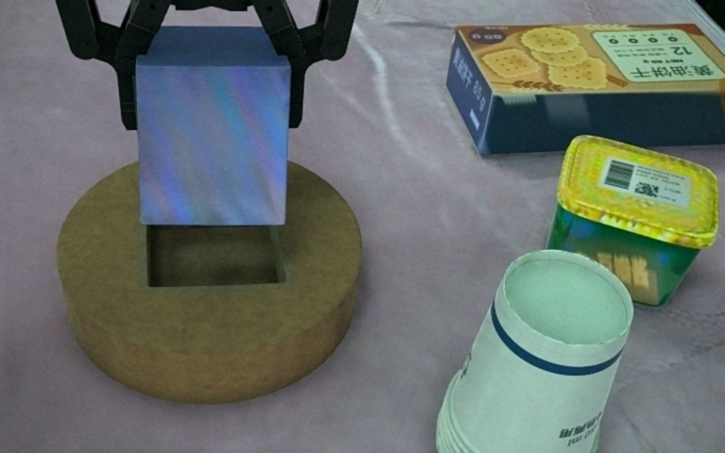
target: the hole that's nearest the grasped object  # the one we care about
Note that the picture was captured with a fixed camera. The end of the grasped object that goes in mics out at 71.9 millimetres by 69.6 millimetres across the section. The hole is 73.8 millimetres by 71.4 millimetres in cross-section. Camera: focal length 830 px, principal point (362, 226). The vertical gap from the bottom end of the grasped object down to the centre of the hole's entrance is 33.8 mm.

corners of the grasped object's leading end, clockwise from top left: (149, 164), (278, 164), (285, 225), (136, 227)
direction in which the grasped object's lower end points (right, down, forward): [-0.06, 0.88, 0.47]

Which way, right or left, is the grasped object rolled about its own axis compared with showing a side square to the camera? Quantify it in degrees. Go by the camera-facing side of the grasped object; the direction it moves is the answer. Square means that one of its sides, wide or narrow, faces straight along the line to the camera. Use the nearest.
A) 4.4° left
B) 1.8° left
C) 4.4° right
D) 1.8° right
B

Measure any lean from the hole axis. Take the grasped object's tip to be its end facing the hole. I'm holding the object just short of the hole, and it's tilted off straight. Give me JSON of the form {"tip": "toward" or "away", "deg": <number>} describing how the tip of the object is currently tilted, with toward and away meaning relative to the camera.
{"tip": "toward", "deg": 14.5}

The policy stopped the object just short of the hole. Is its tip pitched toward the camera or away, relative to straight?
Its tip is pitched toward the camera.

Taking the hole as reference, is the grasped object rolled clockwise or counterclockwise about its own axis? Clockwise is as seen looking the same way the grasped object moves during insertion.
clockwise

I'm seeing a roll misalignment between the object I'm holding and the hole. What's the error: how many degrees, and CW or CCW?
2.8° CW
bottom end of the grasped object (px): (213, 193)
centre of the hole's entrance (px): (213, 236)
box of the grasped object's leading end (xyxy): [136, 164, 285, 227]
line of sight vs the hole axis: 46.8°
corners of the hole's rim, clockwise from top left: (147, 194), (273, 190), (286, 282), (143, 290)

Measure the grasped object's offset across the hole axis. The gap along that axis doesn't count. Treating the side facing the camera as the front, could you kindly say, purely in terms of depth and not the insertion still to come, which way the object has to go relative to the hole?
Toward the back

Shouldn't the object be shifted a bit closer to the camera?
No
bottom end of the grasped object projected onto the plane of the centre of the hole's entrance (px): (214, 241)
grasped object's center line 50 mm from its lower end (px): (211, 99)
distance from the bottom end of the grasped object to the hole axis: 4 mm
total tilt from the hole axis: 14.5°
